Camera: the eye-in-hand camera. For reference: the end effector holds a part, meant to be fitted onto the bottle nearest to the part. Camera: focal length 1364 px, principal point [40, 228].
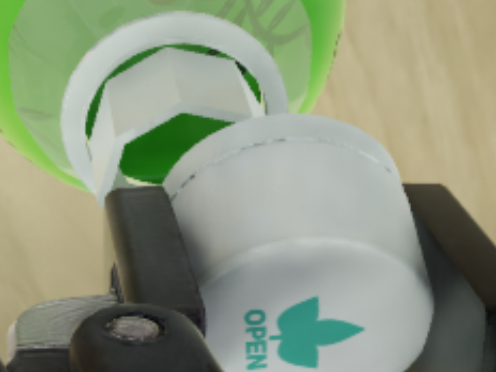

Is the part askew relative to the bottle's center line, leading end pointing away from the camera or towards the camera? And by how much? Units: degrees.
towards, 13°

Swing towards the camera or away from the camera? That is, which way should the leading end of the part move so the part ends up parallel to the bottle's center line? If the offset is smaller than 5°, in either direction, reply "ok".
away

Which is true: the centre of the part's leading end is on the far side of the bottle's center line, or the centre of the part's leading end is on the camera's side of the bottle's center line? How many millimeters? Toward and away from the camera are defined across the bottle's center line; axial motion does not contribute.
0 mm
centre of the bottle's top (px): [190, 186]
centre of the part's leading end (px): [277, 205]
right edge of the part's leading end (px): [400, 177]
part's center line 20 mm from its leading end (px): [301, 330]
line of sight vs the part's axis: 45°
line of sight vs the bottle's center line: 30°
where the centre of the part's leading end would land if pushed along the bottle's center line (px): [262, 164]
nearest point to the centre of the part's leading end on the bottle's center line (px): [201, 228]
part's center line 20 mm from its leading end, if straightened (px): [309, 297]
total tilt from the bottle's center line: 14°
